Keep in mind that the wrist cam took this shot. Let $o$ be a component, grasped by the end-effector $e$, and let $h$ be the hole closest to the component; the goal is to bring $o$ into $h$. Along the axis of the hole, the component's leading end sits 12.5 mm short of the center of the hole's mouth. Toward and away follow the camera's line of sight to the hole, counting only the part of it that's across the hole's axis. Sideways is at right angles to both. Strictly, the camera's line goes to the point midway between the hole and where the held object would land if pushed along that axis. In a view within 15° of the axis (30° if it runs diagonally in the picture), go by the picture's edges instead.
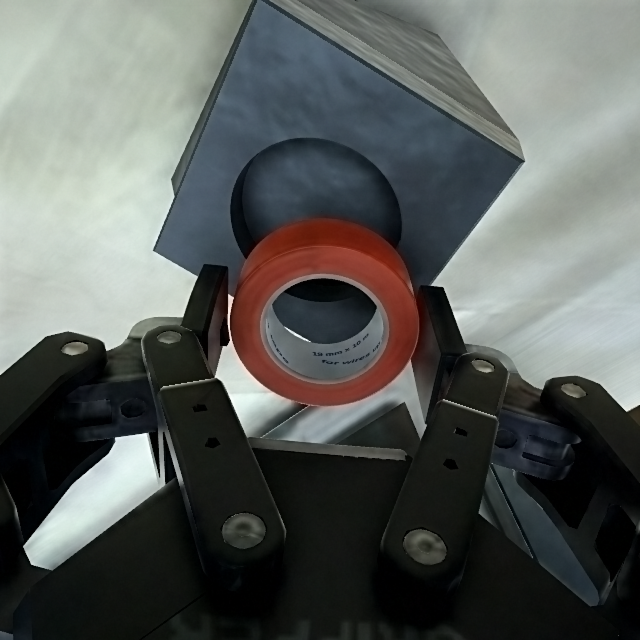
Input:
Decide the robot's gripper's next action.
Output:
Swing the component's tail end 10° to the left and 6° further from the camera, pivoting on its leading end. Shift the component 13.0 mm to the left and 14.2 mm nearer to the camera. Then slide it straight in.
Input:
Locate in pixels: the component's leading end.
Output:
(324, 297)
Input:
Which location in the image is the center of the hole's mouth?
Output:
(313, 224)
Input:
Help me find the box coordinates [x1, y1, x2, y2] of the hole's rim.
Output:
[230, 137, 401, 301]
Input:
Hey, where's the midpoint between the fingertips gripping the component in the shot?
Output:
(324, 300)
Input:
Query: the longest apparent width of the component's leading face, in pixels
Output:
173 px
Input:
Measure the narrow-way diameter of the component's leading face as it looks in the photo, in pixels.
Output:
150 px
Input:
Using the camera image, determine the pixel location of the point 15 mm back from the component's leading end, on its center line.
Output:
(324, 322)
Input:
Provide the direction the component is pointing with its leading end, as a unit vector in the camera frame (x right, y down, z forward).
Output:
[0.01, -0.50, 0.87]
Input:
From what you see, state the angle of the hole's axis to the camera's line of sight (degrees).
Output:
25°
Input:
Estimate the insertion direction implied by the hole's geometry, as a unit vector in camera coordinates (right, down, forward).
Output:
[0.21, -0.50, 0.84]
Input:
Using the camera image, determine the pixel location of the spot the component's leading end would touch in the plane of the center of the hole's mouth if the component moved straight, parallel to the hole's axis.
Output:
(332, 279)
